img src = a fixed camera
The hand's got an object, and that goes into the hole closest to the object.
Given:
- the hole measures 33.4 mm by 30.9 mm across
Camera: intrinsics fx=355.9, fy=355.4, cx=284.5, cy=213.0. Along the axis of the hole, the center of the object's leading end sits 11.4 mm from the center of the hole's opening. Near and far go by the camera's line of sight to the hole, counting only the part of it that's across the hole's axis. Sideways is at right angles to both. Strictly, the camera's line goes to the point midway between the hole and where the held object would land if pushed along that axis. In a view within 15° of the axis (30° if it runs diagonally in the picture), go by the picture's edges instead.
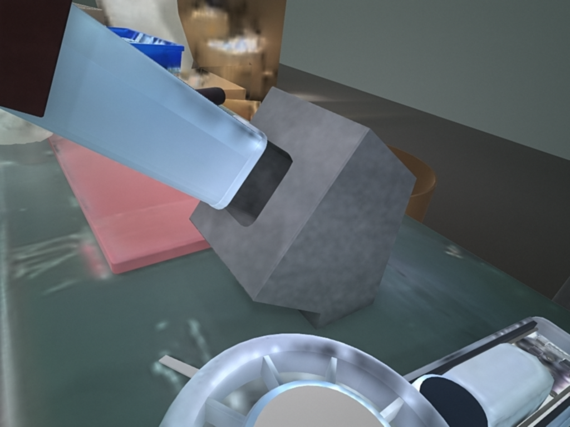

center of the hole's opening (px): (251, 179)
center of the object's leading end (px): (230, 162)
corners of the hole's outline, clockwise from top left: (254, 131), (296, 158), (247, 232), (213, 196)
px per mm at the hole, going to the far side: 1.6
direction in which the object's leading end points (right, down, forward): [0.65, 0.35, 0.67]
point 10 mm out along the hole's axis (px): (233, 169)
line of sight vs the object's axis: 59°
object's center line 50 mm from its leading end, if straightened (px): (101, 90)
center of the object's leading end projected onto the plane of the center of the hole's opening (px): (251, 174)
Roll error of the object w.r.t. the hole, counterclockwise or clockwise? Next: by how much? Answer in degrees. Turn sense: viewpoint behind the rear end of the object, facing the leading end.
clockwise, 1°
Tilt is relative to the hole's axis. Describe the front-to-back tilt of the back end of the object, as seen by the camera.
Leaning away from the camera
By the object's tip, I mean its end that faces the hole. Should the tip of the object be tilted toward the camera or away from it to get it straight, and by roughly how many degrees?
Away from the camera, 4°
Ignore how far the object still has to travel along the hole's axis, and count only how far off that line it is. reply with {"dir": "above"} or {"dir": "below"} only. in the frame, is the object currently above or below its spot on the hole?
{"dir": "above"}
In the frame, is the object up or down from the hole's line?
It's up from the line in the frame.
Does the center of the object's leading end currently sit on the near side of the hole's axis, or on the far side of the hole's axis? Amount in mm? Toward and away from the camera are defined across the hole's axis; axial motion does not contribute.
far side, 1.5 mm
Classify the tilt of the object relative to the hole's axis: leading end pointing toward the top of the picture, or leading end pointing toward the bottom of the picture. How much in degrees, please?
down, 1°
